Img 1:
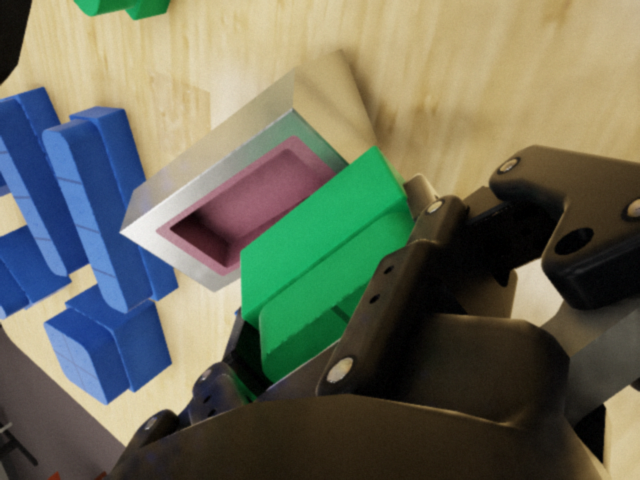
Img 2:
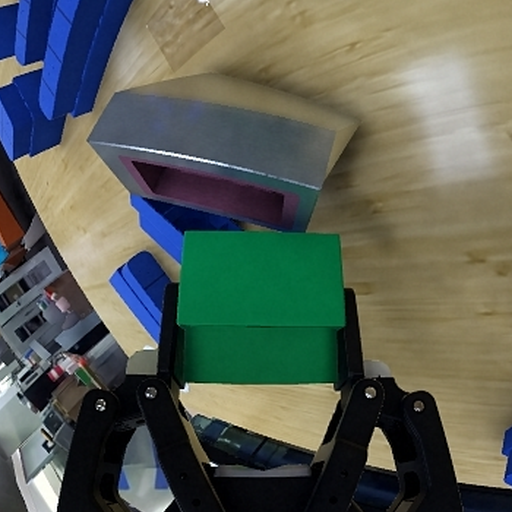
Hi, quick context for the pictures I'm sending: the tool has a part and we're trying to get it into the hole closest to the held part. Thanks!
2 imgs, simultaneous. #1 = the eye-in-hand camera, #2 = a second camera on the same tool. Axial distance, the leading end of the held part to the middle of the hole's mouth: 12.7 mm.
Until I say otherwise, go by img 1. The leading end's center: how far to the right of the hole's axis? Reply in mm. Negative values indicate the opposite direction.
29
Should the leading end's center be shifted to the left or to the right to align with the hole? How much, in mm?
29 mm left
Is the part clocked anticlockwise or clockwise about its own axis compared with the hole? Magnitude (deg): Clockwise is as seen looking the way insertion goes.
1 degree clockwise
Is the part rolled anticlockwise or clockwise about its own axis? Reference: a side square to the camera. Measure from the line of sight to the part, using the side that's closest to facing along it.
anticlockwise
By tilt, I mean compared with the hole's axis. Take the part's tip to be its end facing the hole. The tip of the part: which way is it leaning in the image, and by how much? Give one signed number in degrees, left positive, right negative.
6°
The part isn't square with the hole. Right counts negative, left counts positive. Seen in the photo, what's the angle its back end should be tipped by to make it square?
6°
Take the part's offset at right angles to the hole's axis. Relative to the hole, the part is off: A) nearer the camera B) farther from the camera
A
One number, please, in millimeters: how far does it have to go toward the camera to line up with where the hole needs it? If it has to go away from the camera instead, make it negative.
-8 mm
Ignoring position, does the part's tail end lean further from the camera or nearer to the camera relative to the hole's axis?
nearer
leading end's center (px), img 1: [331, 228]
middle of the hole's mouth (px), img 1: [253, 214]
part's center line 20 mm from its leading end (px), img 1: [340, 258]
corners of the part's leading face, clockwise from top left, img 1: [238, 252], [375, 143], [424, 203], [293, 300]
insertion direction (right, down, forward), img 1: [0.00, -0.73, 0.68]
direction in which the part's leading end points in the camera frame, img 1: [-0.13, -0.52, 0.84]
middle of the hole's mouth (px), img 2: [208, 192]
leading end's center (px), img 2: [261, 247]
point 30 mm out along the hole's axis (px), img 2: [184, 259]
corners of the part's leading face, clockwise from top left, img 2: [183, 230], [340, 234], [324, 261], [195, 259]
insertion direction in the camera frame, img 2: [0.27, -0.95, 0.16]
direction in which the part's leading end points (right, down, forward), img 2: [-0.01, -0.96, 0.27]
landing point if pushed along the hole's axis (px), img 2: [269, 221]
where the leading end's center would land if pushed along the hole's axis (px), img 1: [330, 204]
